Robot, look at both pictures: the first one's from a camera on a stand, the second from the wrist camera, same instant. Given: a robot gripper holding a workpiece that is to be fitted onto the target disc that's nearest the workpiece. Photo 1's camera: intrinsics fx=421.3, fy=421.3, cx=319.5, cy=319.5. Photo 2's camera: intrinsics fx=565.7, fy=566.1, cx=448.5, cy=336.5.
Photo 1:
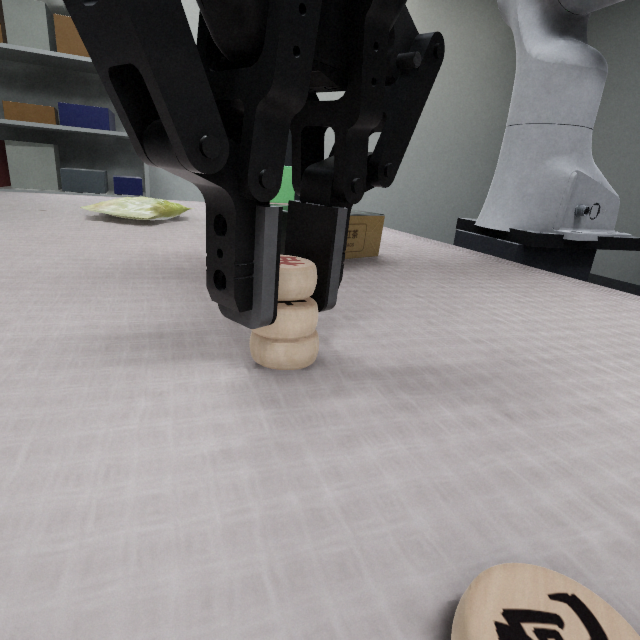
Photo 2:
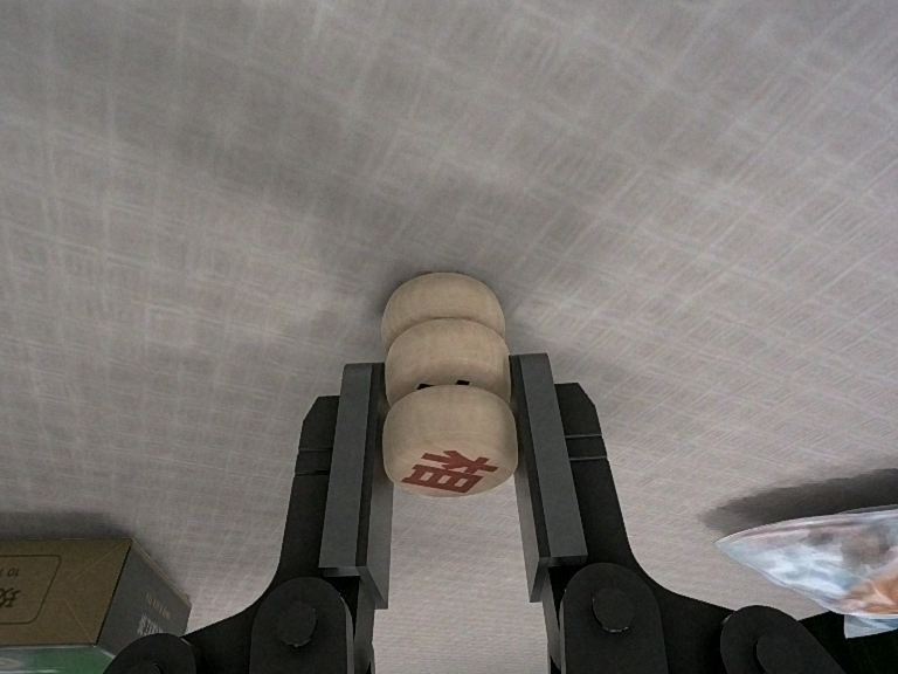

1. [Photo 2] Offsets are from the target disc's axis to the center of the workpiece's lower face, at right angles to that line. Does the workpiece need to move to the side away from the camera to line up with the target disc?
No
